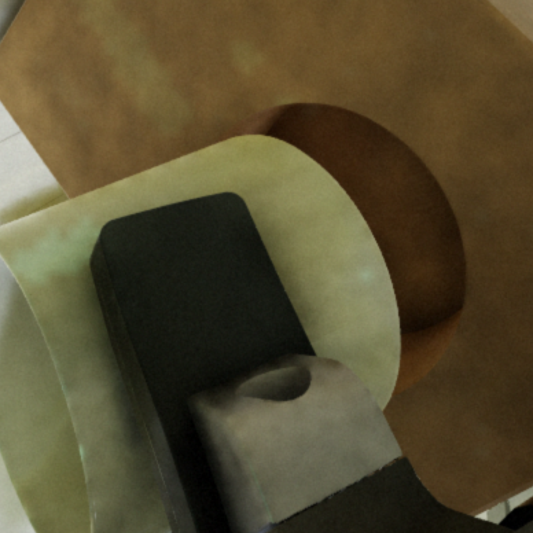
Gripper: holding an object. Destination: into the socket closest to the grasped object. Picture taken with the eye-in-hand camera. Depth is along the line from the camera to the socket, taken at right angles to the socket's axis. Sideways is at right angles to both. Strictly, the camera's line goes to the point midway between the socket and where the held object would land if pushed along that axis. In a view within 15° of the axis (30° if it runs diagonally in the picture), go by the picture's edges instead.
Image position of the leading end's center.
(283, 278)
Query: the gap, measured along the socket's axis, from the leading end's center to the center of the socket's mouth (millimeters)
11.0 mm
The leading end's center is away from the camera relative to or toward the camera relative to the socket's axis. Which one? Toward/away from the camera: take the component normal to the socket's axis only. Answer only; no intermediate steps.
Toward
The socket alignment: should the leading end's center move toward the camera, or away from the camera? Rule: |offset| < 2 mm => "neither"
neither
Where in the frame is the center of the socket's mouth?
(304, 256)
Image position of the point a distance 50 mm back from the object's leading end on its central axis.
(32, 408)
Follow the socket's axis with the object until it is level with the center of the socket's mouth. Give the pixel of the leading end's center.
(309, 256)
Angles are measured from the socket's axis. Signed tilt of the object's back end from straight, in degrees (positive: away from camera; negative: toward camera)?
+19°
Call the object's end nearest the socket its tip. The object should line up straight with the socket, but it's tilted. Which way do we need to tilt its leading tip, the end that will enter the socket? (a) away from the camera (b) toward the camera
a
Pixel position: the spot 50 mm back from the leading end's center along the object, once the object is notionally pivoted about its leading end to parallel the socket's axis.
(101, 431)
